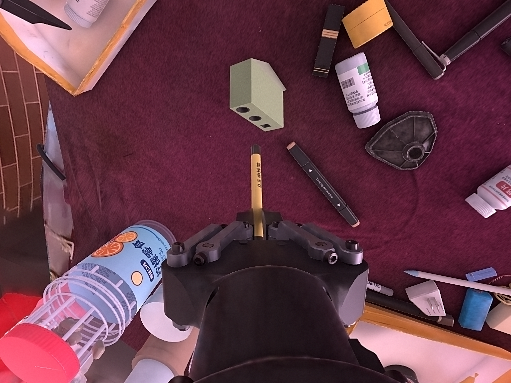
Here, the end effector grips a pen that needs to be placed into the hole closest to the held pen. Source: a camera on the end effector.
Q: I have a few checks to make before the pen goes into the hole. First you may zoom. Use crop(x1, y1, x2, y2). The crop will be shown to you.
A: crop(210, 90, 310, 190)
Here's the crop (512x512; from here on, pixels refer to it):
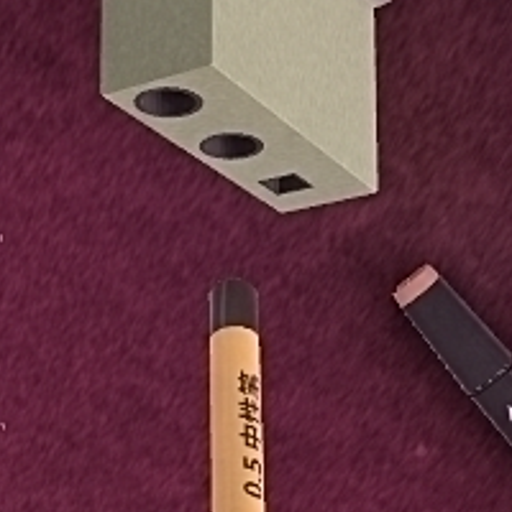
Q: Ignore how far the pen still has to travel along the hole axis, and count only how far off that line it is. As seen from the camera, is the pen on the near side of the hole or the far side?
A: near
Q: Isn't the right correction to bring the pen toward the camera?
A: No
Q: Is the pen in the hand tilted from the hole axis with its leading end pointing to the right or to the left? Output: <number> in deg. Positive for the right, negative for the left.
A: -1
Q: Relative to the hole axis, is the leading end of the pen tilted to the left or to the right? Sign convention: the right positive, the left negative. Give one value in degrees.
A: -1
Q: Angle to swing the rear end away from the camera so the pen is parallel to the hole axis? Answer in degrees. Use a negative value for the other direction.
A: 20
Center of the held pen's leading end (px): [233, 290]
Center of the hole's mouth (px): [231, 146]
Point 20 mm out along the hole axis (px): [231, 241]
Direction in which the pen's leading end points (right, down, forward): [-0.02, -0.88, 0.47]
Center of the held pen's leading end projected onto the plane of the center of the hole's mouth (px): [232, 134]
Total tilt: 20°
